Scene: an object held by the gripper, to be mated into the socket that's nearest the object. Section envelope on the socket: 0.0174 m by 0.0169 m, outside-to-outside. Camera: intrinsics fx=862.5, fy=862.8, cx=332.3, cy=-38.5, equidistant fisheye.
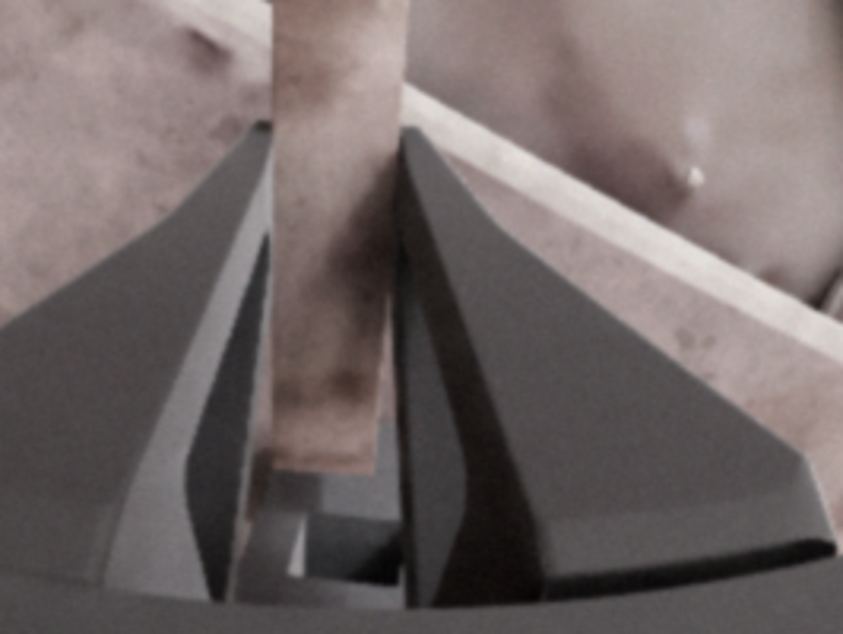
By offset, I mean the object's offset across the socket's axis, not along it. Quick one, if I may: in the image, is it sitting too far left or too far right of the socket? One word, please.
left
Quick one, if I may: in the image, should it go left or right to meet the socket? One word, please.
right
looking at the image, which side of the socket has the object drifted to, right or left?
left
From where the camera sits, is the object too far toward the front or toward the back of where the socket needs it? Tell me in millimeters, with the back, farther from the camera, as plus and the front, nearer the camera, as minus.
+10.0 mm
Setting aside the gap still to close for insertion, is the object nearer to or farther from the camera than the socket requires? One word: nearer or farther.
farther
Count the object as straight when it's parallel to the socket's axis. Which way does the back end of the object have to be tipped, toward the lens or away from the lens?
Away from the lens
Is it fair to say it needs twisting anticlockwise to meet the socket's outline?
No
